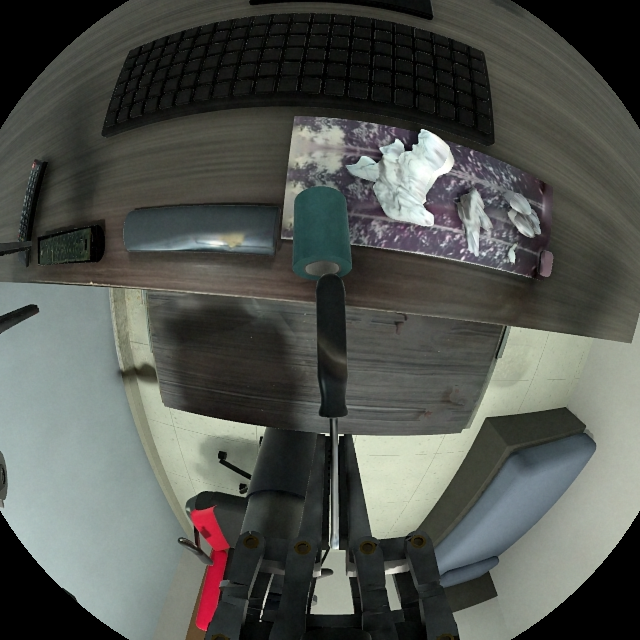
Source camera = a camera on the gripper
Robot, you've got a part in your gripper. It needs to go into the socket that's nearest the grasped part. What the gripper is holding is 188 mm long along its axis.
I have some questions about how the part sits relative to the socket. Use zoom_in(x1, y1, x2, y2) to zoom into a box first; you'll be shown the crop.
zoom_in(260, 230, 420, 390)
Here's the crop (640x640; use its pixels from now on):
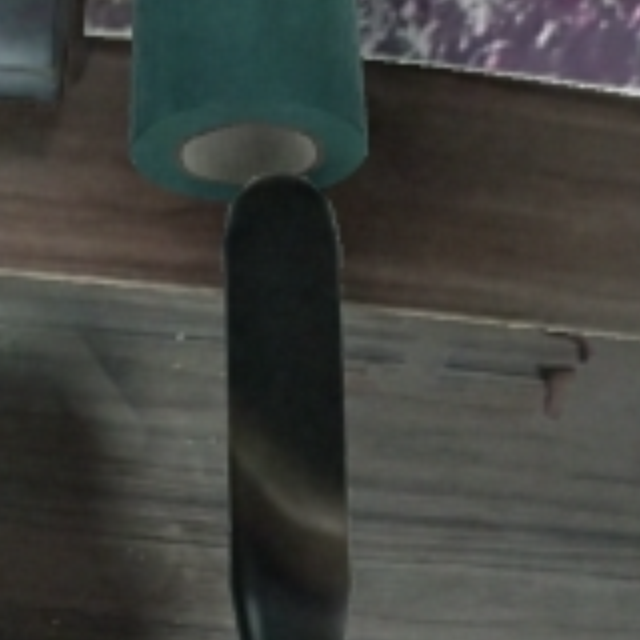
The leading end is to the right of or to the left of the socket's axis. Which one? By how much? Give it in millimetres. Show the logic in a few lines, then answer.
Leading end at (279, 177), socket at (249, 156)
Gap along the axis ≈ 0.1 mm
Pushed straight in, it lands at (279, 177)
Its miss has a component of 29.1 px right
Scale that way ≈ 6.38 px/mm
Offset = 29.1 / 6.38 = 4.6 mm
=> right, 4.6 mm
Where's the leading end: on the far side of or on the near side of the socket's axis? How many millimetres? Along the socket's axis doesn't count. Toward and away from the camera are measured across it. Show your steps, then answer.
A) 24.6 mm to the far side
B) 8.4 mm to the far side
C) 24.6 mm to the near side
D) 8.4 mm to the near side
Leading end at (279, 177), socket at (249, 156)
Gap along the axis ≈ 0.1 mm
Pushed straight in, it lands at (279, 177)
Its miss has a component of 22.0 px to the far side
Scale that way ≈ 2.63 px/mm
Offset = 22.0 / 2.63 = 8.4 mm
=> B
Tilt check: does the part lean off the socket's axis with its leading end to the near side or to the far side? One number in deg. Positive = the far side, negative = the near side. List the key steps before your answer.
If it were straight, the part would be seen about 66° from end-on
It's seen about 68° from end-on
Its back end leans 68 - 66 = 2° to the far side, so its leading end points to the near side
=> -2
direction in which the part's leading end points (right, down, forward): [-0.02, -0.98, 0.20]
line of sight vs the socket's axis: 65°
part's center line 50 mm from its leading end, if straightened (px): (290, 490)
